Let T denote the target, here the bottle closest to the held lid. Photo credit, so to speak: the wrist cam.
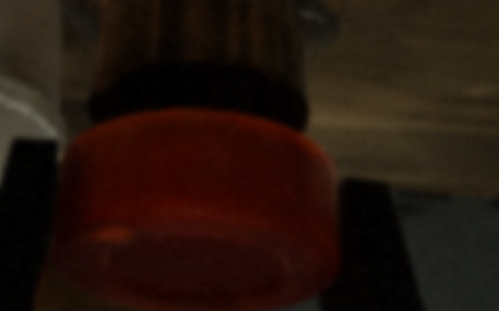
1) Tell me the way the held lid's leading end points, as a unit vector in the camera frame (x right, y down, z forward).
[0.04, -0.77, 0.63]
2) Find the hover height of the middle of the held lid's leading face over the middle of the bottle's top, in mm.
10 mm
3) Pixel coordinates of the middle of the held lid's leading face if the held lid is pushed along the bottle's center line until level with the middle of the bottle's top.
[199, 120]
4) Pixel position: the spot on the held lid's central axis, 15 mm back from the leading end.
[194, 270]
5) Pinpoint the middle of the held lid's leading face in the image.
[197, 177]
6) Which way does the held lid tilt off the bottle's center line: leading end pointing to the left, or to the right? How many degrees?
left, 0.1°
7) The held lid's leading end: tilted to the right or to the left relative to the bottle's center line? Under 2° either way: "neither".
neither
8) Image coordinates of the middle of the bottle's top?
[198, 115]
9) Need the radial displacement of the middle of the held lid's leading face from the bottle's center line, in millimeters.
2 mm
